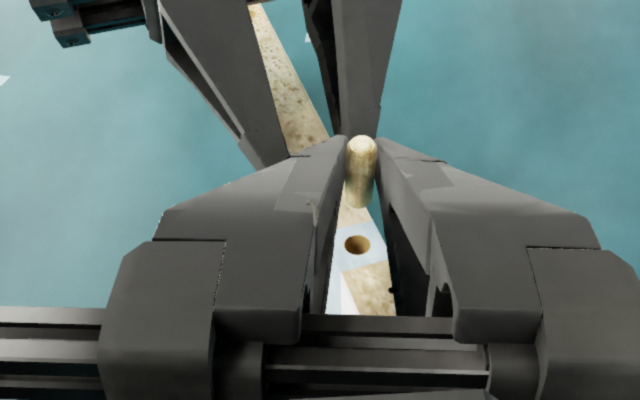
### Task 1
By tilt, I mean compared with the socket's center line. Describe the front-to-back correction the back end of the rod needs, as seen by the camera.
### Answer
Leaning away from the camera
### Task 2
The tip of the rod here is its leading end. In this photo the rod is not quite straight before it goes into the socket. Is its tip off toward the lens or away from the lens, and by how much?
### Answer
Away from the lens, 12°
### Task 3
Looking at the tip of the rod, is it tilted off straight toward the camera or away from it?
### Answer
Away
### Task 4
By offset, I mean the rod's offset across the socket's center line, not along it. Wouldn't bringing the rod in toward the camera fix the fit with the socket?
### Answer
Yes
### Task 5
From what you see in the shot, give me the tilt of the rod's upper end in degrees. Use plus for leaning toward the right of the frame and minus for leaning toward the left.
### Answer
2°
